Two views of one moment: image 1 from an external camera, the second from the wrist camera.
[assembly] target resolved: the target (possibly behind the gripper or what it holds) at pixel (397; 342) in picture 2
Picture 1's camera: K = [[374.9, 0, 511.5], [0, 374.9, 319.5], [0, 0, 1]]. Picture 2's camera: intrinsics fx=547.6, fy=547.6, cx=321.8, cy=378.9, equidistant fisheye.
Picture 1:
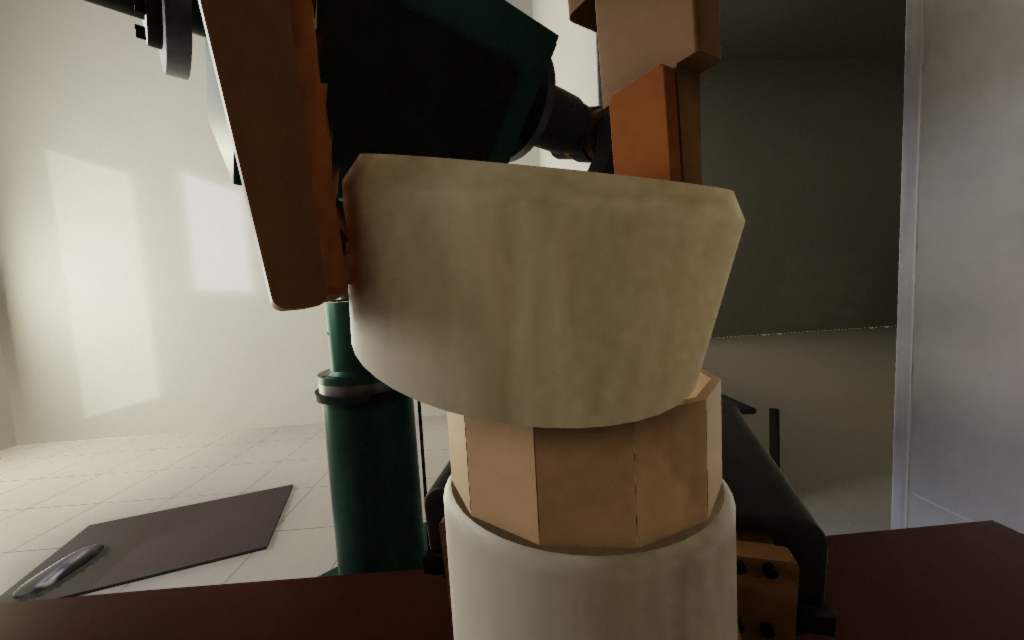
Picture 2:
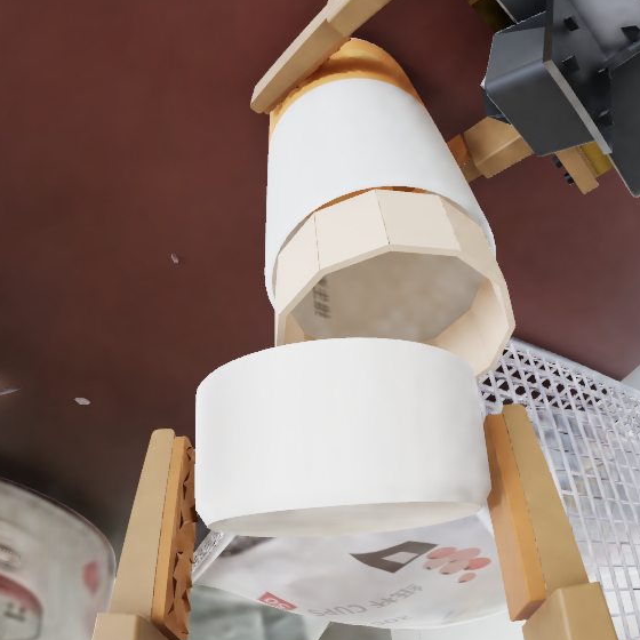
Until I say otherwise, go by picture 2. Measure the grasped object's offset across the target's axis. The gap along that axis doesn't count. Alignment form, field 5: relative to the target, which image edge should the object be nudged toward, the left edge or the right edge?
Right edge

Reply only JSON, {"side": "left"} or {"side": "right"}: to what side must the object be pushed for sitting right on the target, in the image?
{"side": "right"}

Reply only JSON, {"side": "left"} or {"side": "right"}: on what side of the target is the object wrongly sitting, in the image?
{"side": "left"}

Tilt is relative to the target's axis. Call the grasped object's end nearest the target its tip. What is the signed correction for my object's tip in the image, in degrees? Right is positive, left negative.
-2.9°

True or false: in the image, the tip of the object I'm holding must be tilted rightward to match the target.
False

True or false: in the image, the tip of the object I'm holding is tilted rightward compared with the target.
True

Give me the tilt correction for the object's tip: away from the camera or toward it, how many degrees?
Away from the camera, 17.9°

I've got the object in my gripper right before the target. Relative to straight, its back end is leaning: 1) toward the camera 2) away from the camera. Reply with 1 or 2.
2

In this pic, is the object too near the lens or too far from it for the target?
Too far

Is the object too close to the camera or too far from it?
Too far

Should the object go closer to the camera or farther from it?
Closer
